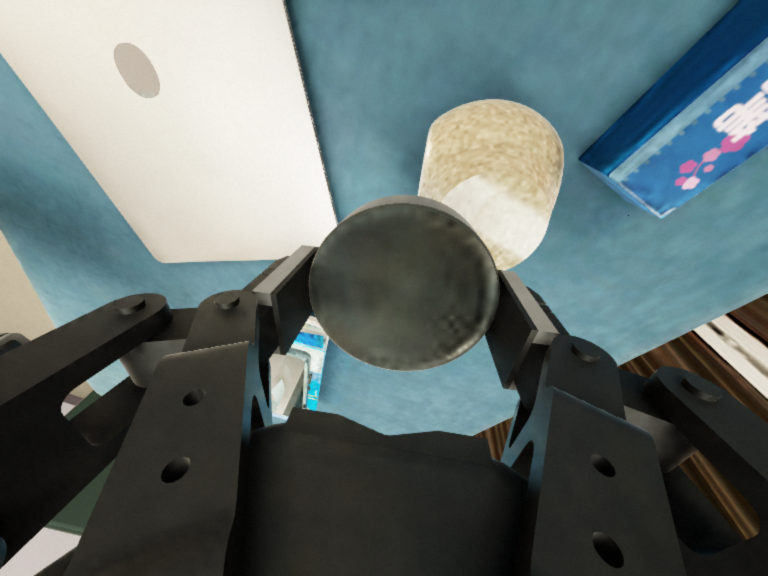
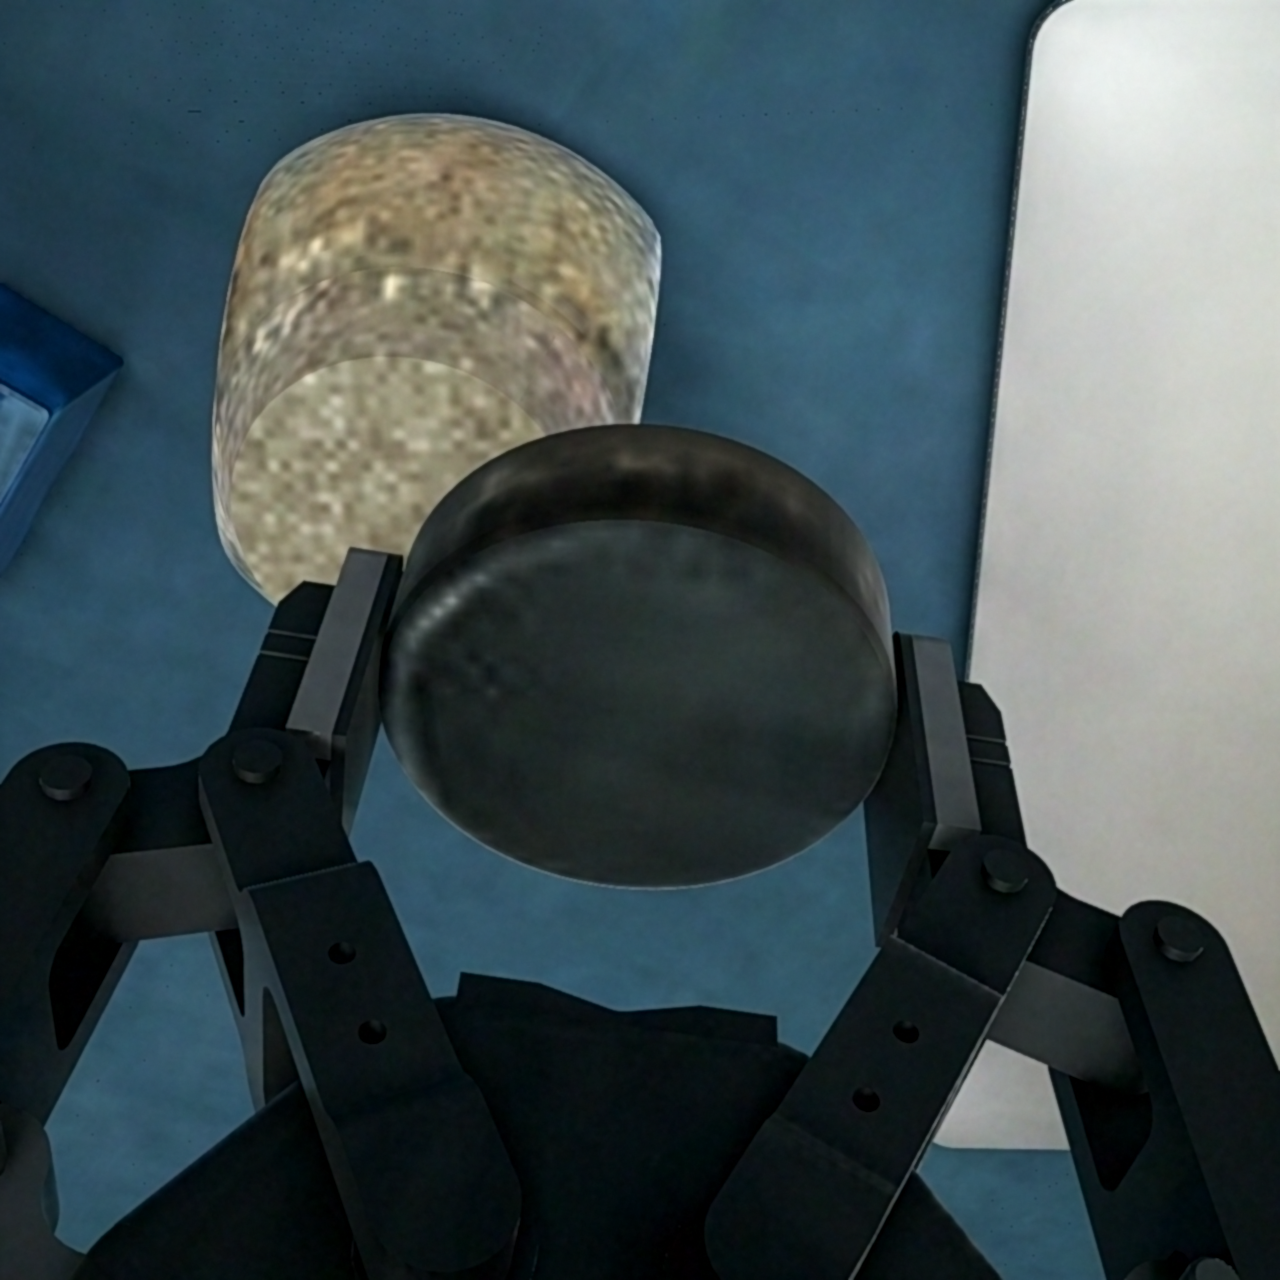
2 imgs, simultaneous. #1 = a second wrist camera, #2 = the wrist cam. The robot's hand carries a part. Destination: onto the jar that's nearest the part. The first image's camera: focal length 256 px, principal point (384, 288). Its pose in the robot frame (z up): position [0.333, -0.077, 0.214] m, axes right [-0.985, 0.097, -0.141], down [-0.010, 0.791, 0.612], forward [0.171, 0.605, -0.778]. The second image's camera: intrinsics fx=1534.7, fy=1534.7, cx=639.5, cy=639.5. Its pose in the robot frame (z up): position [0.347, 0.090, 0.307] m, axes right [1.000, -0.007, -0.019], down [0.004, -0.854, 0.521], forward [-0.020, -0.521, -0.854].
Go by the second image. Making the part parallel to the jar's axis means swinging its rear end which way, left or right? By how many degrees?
right, 1°

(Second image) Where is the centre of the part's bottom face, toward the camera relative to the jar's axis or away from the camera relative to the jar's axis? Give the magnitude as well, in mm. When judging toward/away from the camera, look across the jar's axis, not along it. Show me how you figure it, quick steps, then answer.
The second image: leading end at (643, 627), jar at (404, 520)
The first image: leading end at (402, 279), jar at (486, 229)
Let g be the gap along the axis, d the offset away from the second image's camera, and s the offset to the right in the second image
s ≈ 36.8 mm
In the second image it looks 3.5 mm out along the axis: 0.48 g + 0.87 d - 0.14 s = 3.5
In the first image it looks 5.2 mm out along the axis: 0.47 g - 0.7 d - 0.54 s = 5.2
Solving: g = 37.4 mm, d = -10.7 mm
Final answer: toward, 10.7 mm

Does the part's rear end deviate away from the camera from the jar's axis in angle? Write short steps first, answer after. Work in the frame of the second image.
Leading end at (643, 627)
10 mm back along its center line: (638, 677)
If it were straight, that would be at (642, 667)
The difference has a component of 11.6 px away from the camera
At about 6.54 px/mm, that's 11.6 / 6.54 = 1.8 mm
Its rear end leans asin(1.8 / 10) = 10° that way, so its leading end points toward the camera
Final answer: yes

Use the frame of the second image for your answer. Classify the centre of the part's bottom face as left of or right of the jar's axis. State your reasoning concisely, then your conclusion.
Leading end at (643, 627), jar at (404, 520)
Gap along the axis ≈ 37.4 mm
Pushed straight on, it lands at (647, 503)
Its miss has a component of 236.5 px right
Scale that way ≈ 6.42 px/mm
Offset = 236.5 / 6.42 = 36.8 mm
Final answer: right

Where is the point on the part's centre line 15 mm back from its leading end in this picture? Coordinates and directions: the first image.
(400, 297)

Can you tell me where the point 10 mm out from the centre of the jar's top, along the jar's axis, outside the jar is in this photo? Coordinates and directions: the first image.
(490, 239)

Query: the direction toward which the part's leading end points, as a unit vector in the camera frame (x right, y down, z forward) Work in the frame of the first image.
[0.11, -0.47, 0.88]

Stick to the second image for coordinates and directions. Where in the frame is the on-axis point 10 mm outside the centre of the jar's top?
(394, 549)

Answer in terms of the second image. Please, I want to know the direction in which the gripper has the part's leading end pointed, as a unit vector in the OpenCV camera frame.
[0.06, -0.66, 0.75]

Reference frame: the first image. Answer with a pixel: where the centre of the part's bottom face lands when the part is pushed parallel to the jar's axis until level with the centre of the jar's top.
(408, 237)
